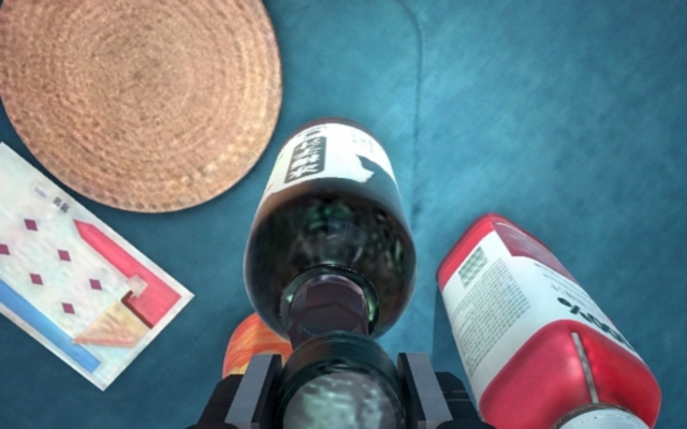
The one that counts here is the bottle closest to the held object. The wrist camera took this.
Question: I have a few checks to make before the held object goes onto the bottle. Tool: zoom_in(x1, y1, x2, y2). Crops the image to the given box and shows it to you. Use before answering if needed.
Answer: zoom_in(240, 209, 460, 429)
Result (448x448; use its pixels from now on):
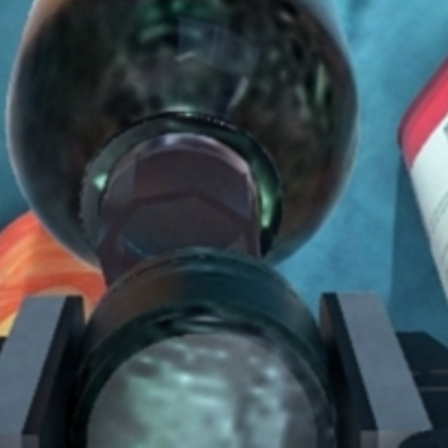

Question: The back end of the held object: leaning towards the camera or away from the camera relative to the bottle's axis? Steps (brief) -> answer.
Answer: If it were straight, the held object would be seen about 34° from end-on
It's seen about 25° from end-on
Its back end leans 34 - 25 = 9° towards the camera, so its leading end points away from the camera
Answer: towards

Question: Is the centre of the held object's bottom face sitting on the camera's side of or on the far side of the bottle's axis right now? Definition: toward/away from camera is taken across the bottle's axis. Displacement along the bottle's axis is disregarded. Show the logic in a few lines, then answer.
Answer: Leading end at [201, 363], bottle at [180, 262]
Gap along the axis ≈ 31.2 mm
Pushed straight on, it lands at [200, 235]
Its miss has a component of 27.7 px towards the camera
Scale that way ≈ 6.23 px/mm
Offset = 27.7 / 6.23 = 4.4 mm
Answer: camera's side

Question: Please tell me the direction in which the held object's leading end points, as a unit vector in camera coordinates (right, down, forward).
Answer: [-0.01, -0.16, 0.99]

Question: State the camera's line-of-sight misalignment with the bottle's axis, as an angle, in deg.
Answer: 30

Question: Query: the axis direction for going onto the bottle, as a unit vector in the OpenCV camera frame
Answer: [-0.01, -0.32, 0.95]

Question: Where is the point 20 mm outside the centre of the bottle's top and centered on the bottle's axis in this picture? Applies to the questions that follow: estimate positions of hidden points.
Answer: [177, 342]
